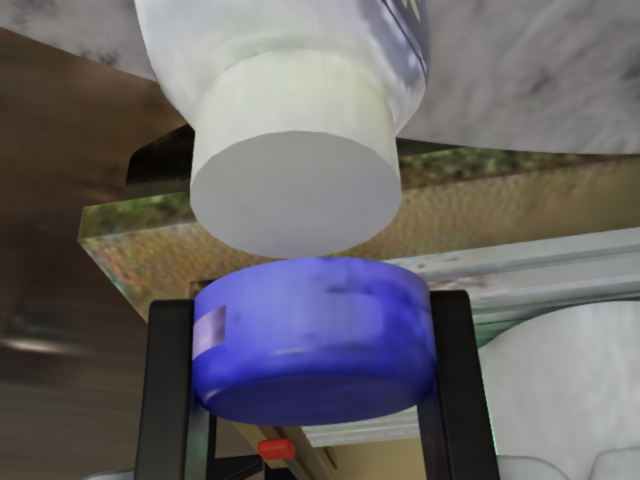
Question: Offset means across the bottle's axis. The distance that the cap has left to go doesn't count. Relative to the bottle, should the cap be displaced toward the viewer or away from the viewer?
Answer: Toward the viewer
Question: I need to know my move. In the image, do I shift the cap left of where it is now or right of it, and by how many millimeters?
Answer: Left of it, 2.1 mm
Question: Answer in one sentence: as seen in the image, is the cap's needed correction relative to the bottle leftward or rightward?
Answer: Its needed correction is leftward.
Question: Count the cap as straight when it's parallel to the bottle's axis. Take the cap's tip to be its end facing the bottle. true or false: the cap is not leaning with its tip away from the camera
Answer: true
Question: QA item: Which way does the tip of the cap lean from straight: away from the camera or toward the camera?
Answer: The tip leans 7.5° toward the camera.
